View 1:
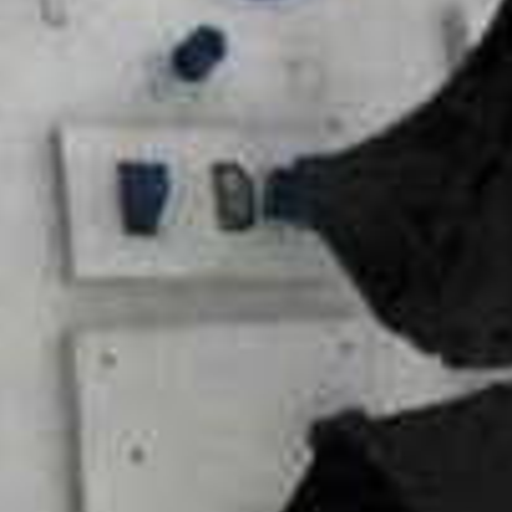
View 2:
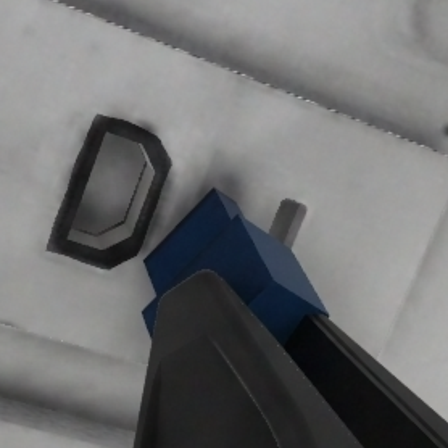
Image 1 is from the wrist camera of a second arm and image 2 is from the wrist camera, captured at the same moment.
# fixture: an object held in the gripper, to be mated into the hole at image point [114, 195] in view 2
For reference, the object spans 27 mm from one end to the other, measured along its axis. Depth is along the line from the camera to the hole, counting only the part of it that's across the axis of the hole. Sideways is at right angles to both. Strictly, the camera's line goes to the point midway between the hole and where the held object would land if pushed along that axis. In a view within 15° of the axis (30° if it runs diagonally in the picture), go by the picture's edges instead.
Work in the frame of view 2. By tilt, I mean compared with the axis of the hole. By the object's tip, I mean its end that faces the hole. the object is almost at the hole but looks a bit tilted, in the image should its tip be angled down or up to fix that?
its tip should be angled down.
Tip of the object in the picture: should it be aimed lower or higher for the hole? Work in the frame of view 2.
lower
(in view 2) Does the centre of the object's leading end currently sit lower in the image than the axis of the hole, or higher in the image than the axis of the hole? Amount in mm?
6 mm lower
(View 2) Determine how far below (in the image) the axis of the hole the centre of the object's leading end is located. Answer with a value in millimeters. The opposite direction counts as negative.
6
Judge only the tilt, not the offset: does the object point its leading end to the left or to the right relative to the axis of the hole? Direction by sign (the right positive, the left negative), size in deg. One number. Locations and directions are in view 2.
-4.7
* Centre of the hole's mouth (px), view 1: x=234, y=197
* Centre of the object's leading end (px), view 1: x=274, y=195
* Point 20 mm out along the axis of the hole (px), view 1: x=265, y=174
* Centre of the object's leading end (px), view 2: x=195, y=235
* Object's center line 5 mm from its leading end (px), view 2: x=204, y=254
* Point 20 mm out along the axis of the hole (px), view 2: x=133, y=229
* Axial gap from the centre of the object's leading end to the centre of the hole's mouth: 4 mm
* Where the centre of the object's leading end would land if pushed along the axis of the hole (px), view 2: x=190, y=229
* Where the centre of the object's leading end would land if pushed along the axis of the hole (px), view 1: x=268, y=200
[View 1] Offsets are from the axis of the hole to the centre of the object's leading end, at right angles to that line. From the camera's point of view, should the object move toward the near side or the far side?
Toward the near side.
